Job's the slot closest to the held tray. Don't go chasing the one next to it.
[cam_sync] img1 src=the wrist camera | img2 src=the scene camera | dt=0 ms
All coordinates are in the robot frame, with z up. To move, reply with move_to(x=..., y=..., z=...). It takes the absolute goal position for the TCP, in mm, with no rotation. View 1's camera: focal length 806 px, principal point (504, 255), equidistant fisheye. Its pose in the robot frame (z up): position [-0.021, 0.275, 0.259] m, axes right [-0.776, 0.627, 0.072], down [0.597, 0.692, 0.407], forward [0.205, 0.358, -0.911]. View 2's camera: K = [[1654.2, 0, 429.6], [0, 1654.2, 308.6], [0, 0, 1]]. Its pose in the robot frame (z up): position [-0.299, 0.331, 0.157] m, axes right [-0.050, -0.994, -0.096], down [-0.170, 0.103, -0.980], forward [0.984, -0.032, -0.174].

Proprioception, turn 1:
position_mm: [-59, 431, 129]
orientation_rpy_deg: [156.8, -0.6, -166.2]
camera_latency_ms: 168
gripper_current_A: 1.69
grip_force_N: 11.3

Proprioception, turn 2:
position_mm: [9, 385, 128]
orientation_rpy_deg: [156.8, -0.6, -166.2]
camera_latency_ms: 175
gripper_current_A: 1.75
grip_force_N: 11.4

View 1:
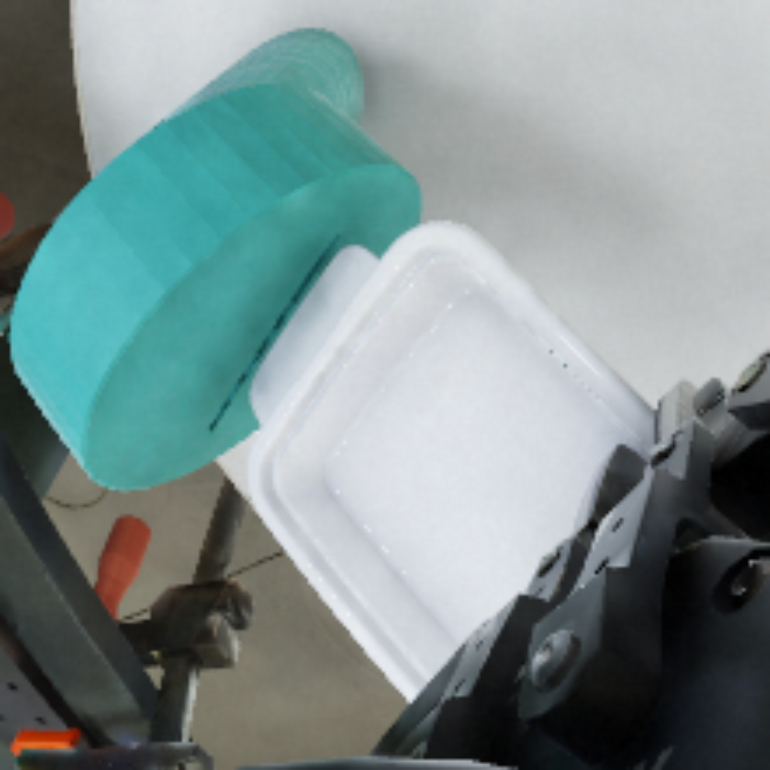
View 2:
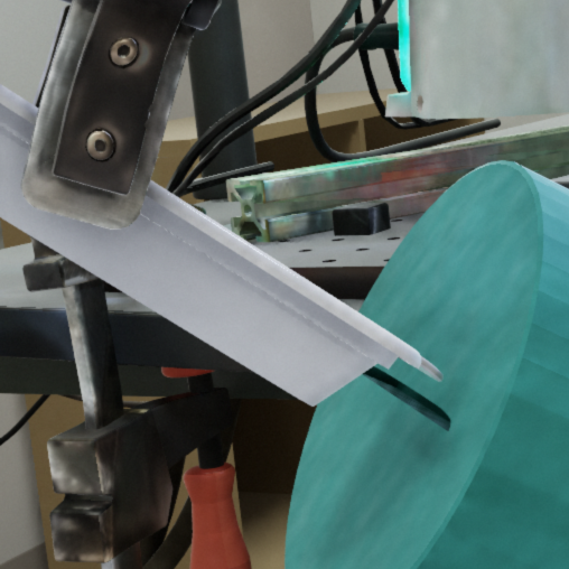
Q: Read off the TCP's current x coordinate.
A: 9 mm
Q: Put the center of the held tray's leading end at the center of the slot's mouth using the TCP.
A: move_to(x=26, y=389, z=118)
